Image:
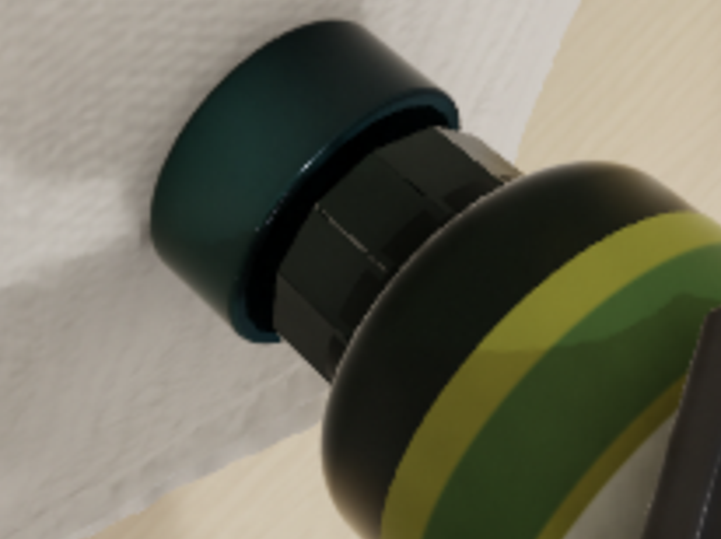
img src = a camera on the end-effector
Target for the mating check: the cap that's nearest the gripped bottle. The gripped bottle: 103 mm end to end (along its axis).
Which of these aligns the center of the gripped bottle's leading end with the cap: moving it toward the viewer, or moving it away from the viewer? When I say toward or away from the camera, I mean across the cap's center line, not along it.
Away

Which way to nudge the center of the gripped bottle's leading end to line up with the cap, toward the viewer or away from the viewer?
Away

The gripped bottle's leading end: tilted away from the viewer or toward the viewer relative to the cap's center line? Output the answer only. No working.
Away

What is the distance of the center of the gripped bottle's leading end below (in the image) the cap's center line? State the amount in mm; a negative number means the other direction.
-0.5
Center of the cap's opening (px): (351, 222)
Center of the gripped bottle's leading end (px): (386, 247)
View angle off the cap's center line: 66°
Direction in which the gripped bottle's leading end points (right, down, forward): [-0.62, -0.57, 0.54]
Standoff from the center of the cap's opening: 7.6 mm
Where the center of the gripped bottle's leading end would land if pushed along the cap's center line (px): (342, 208)
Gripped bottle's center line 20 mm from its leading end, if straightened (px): (510, 357)
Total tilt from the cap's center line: 10°
